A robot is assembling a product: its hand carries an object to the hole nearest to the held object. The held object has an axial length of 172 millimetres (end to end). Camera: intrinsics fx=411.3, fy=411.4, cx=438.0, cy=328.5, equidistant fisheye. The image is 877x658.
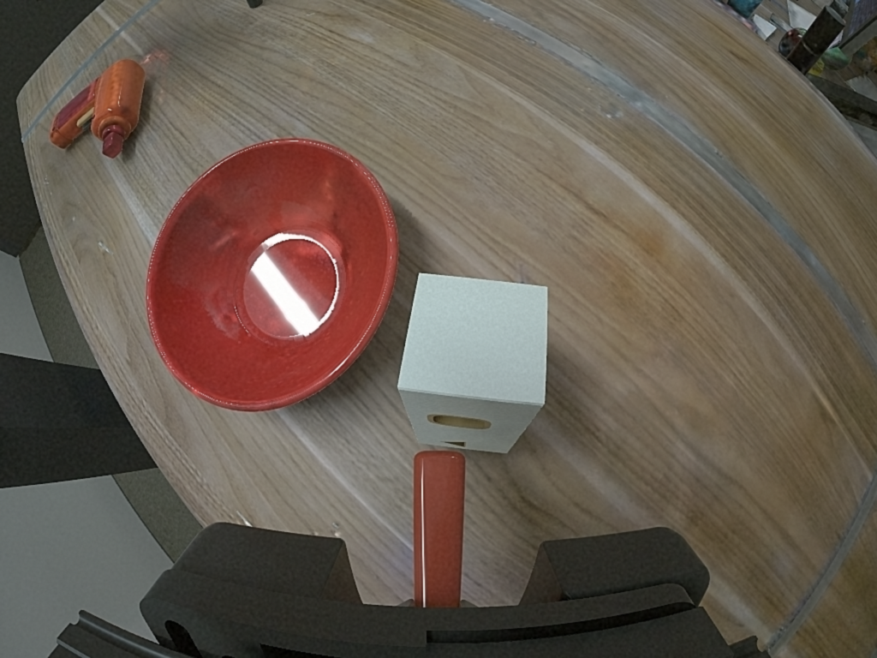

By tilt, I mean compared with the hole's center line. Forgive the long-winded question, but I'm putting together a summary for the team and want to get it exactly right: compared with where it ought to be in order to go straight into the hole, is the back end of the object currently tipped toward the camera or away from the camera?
Toward
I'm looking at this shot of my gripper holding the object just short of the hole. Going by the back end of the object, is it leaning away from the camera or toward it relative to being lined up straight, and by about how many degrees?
Toward the camera, 2.6°
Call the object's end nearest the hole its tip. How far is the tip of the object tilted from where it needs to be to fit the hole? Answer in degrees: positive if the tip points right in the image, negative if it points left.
-6.9°
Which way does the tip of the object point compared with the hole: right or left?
Left
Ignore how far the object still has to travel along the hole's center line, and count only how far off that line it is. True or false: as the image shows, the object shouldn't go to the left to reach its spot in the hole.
True
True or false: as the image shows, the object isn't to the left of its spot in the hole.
False
